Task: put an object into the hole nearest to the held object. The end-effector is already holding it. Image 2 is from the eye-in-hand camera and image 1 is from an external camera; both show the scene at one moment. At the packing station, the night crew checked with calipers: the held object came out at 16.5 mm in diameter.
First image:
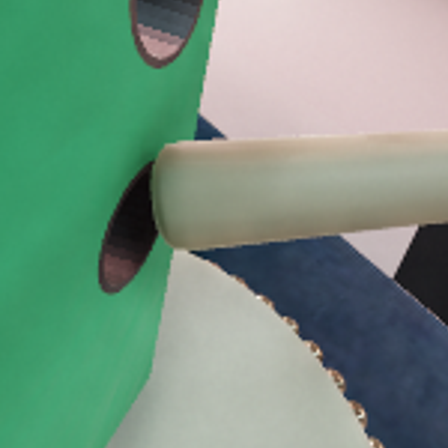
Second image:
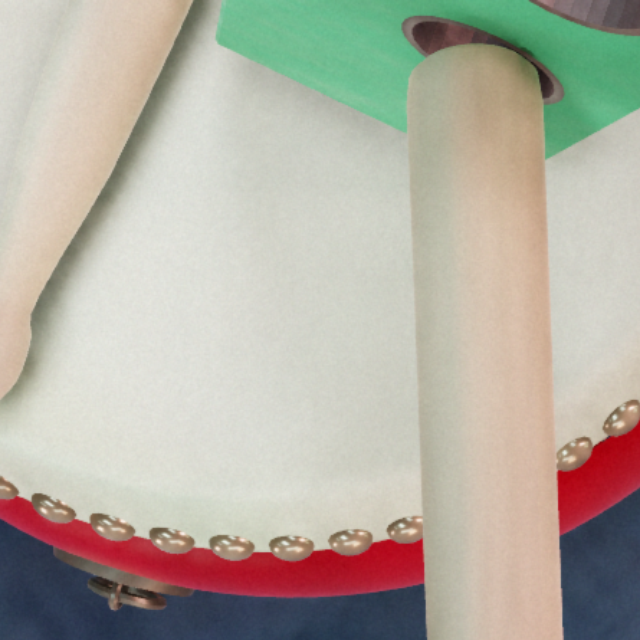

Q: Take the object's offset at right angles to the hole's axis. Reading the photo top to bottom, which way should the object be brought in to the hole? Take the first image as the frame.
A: Toward the bottom
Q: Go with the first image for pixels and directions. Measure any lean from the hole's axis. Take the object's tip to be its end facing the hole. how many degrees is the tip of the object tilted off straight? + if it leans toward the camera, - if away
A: +8°
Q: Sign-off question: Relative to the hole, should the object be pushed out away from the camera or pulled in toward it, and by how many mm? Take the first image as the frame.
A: Out away from the camera, 5.4 mm
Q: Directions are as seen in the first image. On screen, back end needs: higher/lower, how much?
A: Lower, 23°
